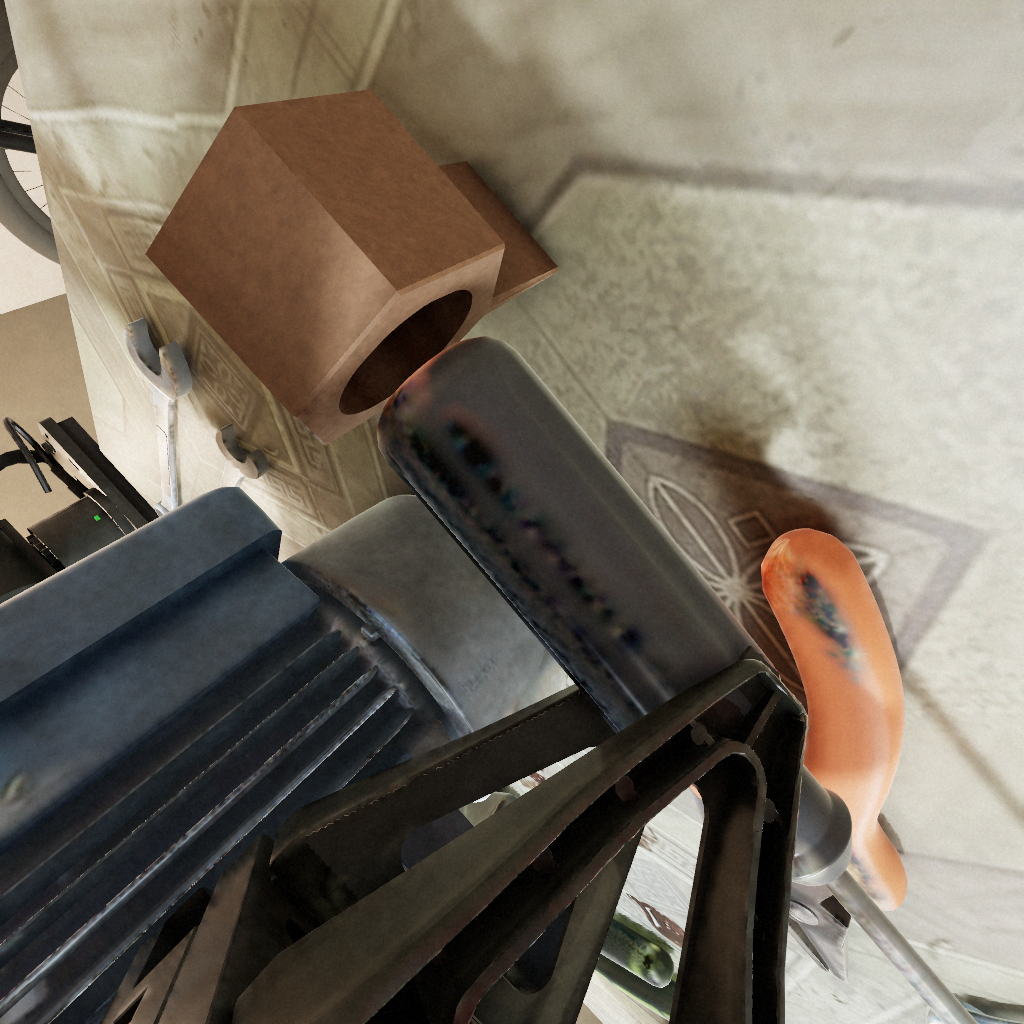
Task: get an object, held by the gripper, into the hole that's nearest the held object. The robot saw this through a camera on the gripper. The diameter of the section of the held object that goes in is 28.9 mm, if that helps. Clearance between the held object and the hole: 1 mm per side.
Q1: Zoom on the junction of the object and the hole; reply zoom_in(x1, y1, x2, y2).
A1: zoom_in(230, 160, 810, 740)
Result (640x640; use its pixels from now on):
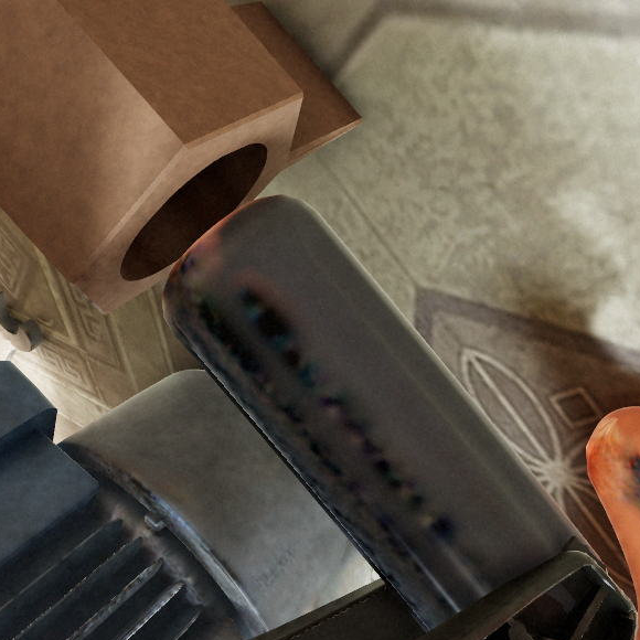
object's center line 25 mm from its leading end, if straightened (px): [325, 362]
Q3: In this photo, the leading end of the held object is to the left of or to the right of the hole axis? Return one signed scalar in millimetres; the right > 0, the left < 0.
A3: -0.1
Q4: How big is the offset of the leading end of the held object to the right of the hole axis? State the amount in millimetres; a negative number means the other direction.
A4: -0.1
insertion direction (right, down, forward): [-0.67, -0.75, -0.05]
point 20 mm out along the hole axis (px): [279, 309]
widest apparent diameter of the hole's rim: 194 px
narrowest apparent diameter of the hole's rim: 54 px
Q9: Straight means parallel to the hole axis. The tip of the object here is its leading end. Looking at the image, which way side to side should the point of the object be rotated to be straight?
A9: Left
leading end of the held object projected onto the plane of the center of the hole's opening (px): [189, 209]
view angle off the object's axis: 78°
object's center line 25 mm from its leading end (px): [321, 366]
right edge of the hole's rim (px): [268, 149]
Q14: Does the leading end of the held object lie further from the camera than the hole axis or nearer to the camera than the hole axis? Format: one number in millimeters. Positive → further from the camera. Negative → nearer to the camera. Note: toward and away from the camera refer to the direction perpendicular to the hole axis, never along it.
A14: -5.1
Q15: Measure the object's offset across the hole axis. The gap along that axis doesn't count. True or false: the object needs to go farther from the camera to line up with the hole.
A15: True
